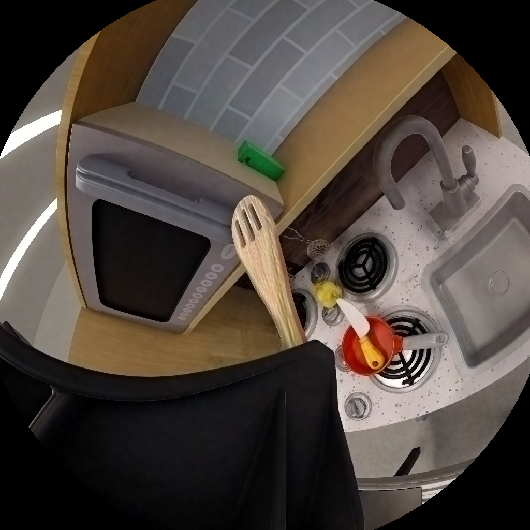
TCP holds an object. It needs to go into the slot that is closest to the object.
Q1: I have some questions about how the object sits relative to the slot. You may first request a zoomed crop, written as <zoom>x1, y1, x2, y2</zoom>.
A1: <zoom>140, 70, 460, 390</zoom>
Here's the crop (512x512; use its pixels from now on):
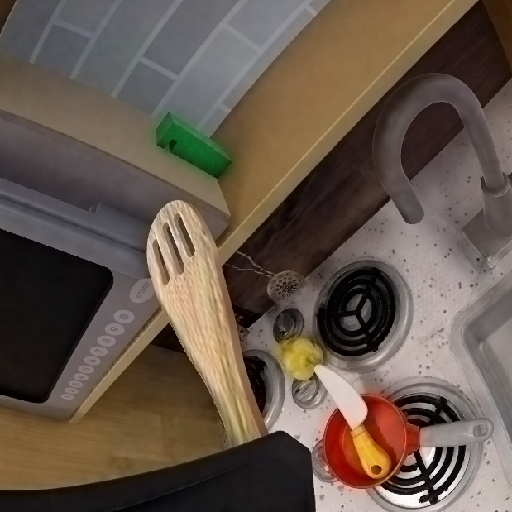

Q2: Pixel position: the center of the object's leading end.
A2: x=161, y=212

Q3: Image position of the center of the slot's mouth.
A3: x=159, y=160

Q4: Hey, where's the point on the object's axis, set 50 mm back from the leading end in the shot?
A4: x=195, y=302

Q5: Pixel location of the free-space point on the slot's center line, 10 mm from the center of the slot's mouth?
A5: x=160, y=165

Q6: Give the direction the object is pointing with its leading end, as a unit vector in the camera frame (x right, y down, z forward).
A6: [-0.30, -0.78, 0.55]

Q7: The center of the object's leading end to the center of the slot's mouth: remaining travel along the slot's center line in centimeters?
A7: 7.82 cm

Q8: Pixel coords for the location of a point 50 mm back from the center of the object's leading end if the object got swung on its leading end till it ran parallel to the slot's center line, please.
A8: x=172, y=292

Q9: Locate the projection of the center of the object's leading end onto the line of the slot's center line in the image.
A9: x=169, y=218

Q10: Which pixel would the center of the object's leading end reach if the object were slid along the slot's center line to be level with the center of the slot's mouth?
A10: x=153, y=155

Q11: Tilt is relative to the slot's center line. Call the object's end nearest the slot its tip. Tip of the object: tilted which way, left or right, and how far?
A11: 7° to the left

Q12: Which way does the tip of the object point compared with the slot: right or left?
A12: Left

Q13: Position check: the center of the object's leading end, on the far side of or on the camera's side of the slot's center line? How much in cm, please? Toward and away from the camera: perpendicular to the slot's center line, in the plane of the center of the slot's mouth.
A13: Camera's side, 0.39 cm

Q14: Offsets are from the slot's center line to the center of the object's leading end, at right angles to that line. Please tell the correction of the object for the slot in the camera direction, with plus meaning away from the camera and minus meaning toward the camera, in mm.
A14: +3.9 mm

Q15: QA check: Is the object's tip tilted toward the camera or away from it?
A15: The tip is tilted 8° toward the camera.

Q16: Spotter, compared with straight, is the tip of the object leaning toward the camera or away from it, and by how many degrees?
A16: Toward the camera, 8°
